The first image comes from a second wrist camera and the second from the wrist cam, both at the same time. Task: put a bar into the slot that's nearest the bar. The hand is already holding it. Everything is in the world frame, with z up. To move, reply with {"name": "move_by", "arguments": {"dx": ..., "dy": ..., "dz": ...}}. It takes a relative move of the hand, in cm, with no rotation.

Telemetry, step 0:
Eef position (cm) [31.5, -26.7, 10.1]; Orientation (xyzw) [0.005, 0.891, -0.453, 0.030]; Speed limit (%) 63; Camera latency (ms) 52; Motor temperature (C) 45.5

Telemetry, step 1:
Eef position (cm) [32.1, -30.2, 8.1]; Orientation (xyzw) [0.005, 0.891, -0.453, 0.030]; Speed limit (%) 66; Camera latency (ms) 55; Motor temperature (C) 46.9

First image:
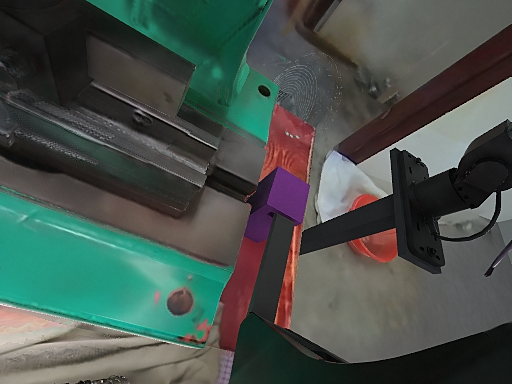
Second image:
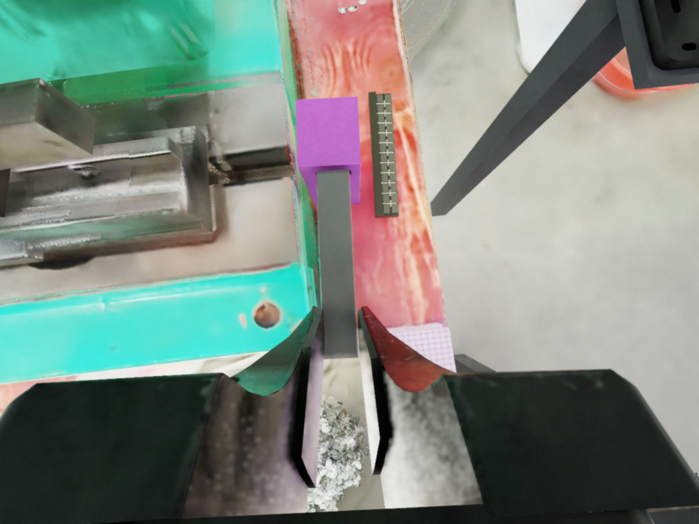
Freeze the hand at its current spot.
{"name": "move_by", "arguments": {"dx": 0.0, "dy": 0.0, "dz": 0.0}}
